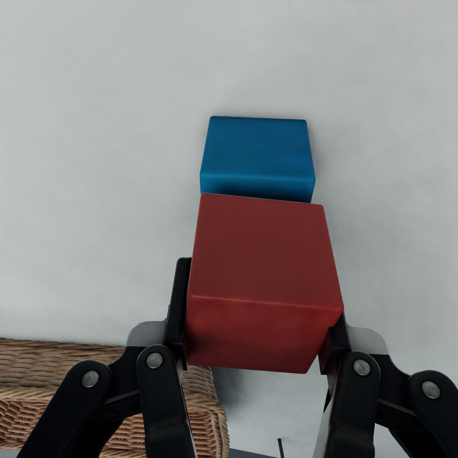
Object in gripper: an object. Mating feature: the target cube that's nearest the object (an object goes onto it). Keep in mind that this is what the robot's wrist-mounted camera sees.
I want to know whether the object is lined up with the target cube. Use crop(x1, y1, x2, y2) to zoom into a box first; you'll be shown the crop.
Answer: crop(120, 100, 380, 360)
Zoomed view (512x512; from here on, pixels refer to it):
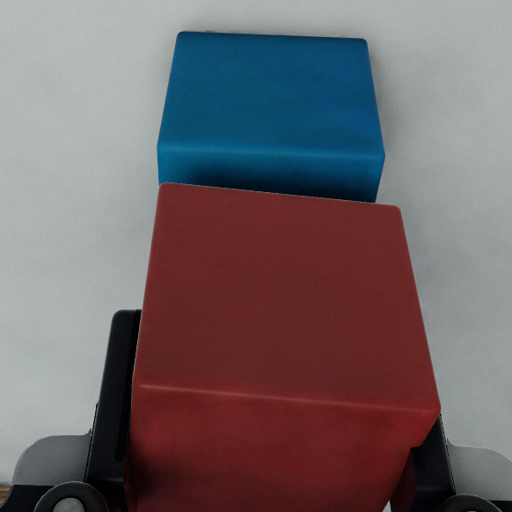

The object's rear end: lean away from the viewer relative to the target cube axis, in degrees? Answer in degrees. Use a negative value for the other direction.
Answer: 0

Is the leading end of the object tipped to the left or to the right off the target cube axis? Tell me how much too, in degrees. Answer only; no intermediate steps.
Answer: 1 degree left

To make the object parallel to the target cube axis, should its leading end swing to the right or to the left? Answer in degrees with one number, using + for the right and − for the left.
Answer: 1

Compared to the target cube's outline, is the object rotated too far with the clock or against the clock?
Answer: with

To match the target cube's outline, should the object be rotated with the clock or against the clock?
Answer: against

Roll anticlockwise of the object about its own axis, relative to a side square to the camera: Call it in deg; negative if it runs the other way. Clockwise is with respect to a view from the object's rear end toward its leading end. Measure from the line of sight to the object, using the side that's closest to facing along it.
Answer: -9
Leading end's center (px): (263, 272)
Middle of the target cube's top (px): (264, 232)
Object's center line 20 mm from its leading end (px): (264, 344)
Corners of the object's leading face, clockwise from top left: (159, 178), (402, 202), (347, 348), (150, 330)
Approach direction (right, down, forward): [0.06, -0.72, 0.69]
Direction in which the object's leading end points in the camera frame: [0.04, -0.72, 0.70]
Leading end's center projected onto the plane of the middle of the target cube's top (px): (264, 231)
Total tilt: 1 degree
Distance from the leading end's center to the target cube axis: 0.6 mm
